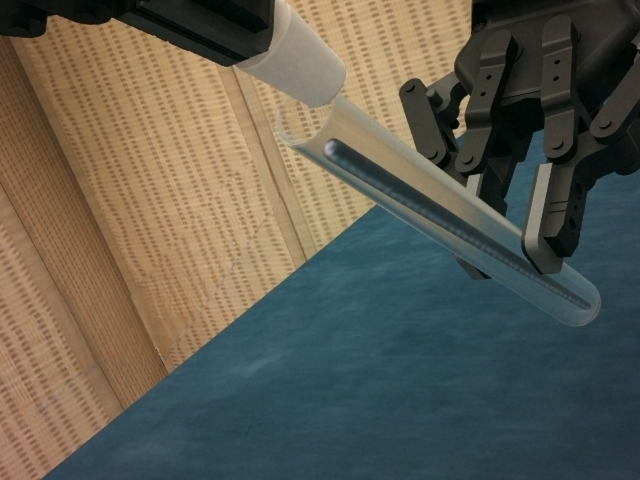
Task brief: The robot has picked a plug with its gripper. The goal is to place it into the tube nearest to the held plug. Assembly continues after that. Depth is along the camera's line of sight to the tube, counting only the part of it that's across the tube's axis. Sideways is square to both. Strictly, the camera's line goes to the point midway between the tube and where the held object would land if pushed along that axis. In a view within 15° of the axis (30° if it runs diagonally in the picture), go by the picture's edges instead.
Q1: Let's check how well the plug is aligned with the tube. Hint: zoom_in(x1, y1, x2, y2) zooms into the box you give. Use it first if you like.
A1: zoom_in(260, 0, 450, 190)
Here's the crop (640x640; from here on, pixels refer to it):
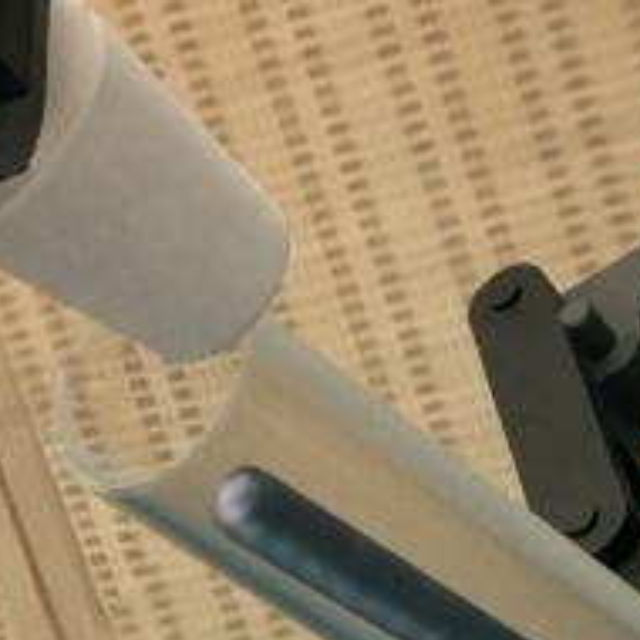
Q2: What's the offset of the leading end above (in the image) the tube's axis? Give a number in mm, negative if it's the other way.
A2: +10.0
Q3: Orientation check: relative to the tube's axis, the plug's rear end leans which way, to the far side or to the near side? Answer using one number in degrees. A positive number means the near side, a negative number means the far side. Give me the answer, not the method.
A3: -8.6
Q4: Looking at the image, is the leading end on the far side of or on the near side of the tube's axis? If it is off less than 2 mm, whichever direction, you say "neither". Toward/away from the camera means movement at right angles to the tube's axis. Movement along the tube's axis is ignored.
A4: Near side
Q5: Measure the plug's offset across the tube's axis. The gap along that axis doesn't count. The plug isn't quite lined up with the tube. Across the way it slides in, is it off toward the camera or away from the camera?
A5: toward
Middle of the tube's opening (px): x=144, y=378
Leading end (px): x=224, y=284
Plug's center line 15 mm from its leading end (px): x=96, y=187
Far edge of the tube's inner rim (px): x=86, y=333
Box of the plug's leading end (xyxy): [154, 202, 295, 368]
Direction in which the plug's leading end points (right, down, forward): [0.67, 0.41, 0.62]
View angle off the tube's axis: 47.6°
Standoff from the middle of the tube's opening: 5.4 mm
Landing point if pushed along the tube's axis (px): x=262, y=314
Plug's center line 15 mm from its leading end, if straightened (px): x=110, y=197
